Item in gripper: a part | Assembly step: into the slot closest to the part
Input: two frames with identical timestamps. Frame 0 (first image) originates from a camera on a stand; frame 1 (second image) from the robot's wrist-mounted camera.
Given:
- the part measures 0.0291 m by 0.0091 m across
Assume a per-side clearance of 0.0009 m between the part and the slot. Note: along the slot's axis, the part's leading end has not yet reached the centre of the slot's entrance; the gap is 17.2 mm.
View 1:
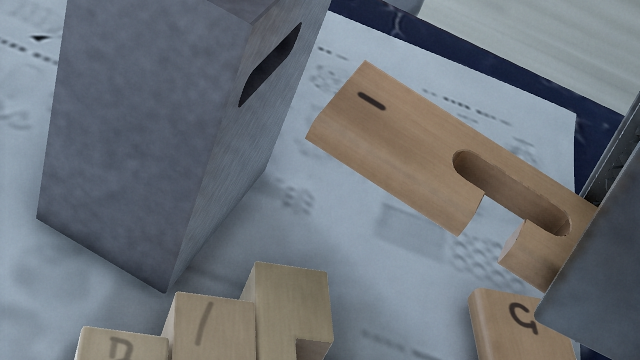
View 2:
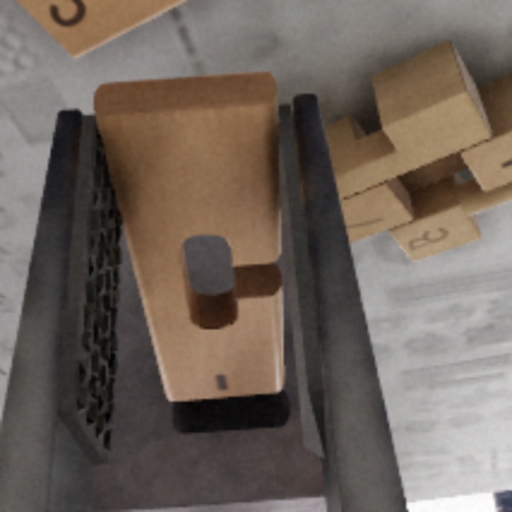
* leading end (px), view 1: [335, 97]
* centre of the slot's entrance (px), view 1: [271, 63]
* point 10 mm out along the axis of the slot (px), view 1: [308, 83]
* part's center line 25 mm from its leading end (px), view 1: [427, 156]
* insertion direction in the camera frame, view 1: [-0.87, -0.49, 0.09]
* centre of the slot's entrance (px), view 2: [231, 410]
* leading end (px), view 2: [224, 381]
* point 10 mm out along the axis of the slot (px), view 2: [227, 393]
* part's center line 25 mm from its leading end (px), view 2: [216, 323]
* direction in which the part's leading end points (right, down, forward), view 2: [0.03, 0.70, 0.72]
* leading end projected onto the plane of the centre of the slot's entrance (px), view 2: [230, 411]
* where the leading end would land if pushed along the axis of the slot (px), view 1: [271, 62]
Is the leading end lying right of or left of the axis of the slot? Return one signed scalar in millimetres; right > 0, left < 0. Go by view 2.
0
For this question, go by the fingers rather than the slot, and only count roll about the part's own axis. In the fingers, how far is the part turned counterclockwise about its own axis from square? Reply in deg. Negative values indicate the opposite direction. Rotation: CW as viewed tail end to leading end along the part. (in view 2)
0.8
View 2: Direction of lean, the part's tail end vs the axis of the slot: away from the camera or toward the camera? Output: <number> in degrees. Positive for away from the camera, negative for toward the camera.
3.4
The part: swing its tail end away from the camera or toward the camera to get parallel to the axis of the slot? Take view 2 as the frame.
toward
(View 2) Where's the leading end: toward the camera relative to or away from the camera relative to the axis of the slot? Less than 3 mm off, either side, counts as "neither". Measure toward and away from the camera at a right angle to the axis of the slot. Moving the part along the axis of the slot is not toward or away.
neither
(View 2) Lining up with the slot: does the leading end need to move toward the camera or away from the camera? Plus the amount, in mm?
0 mm
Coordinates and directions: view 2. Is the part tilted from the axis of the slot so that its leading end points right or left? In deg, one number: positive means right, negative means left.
-2.0
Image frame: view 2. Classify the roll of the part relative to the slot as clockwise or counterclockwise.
counterclockwise
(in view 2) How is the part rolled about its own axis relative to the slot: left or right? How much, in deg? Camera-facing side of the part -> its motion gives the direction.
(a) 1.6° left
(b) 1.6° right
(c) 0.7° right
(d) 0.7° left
b
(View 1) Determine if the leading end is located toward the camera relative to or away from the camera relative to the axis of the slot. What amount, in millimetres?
0 mm
